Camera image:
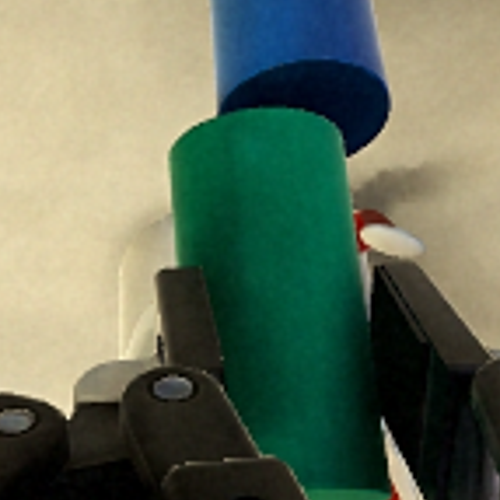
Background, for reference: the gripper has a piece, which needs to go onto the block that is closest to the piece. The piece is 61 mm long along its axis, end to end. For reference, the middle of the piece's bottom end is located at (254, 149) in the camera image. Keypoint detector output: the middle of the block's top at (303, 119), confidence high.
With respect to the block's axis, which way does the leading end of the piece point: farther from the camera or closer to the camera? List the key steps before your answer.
If it were straight, the piece would be seen about 52° from end-on
It's seen about 63° from end-on
Its back end leans 63 - 52 = 11° farther from the camera, so its leading end points closer to the camera
=> Closer
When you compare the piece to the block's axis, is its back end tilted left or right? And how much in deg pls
0°
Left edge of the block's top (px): (217, 130)
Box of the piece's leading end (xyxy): [167, 105, 342, 187]
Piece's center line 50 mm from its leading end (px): (285, 437)
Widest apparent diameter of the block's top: 175 px
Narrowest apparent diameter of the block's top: 111 px
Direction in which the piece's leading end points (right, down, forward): [-0.05, -0.93, 0.35]
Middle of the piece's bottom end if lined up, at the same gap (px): (306, 144)
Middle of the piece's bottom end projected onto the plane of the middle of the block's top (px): (252, 124)
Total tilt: 11°
